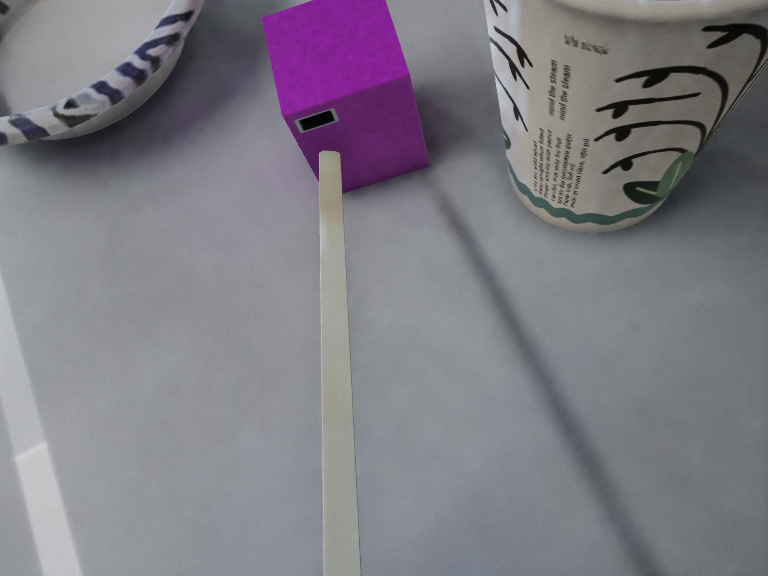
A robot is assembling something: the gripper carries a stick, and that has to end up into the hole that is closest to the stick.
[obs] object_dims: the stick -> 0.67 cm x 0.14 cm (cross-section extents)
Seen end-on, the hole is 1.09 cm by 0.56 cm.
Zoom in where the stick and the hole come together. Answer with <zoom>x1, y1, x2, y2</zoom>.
<zoom>260, 90, 390, 220</zoom>
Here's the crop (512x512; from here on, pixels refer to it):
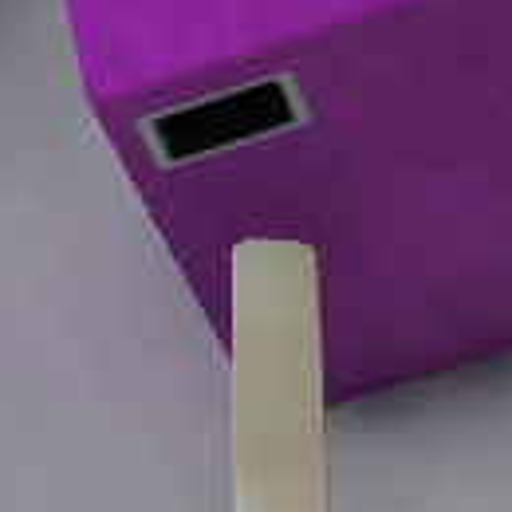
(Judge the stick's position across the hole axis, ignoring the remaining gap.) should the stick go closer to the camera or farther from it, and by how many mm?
closer to the camera, 1.2 mm
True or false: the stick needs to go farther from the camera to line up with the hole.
False
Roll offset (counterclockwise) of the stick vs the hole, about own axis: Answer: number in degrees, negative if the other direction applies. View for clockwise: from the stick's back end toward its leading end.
-19
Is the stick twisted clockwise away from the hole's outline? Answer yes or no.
Yes
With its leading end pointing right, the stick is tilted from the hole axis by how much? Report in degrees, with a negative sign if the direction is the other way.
7
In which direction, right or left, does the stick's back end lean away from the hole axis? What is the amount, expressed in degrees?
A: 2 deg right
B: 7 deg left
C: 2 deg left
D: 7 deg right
B
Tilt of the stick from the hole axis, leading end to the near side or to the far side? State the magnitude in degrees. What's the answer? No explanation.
Far side, 18 deg
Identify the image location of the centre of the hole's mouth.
(224, 121)
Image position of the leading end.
(274, 245)
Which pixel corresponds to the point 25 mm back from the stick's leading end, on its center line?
(280, 451)
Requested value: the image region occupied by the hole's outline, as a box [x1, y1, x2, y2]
[150, 78, 296, 161]
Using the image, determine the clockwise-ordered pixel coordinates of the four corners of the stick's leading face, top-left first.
(233, 237), (315, 239), (314, 253), (233, 251)
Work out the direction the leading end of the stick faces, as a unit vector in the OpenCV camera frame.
[-0.08, -0.75, 0.66]
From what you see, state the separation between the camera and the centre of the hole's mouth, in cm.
20.5 cm
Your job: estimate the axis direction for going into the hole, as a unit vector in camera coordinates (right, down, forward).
[-0.23, -0.89, 0.40]
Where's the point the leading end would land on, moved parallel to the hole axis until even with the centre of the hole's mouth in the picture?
(245, 125)
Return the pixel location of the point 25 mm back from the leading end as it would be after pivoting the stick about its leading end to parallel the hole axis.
(337, 508)
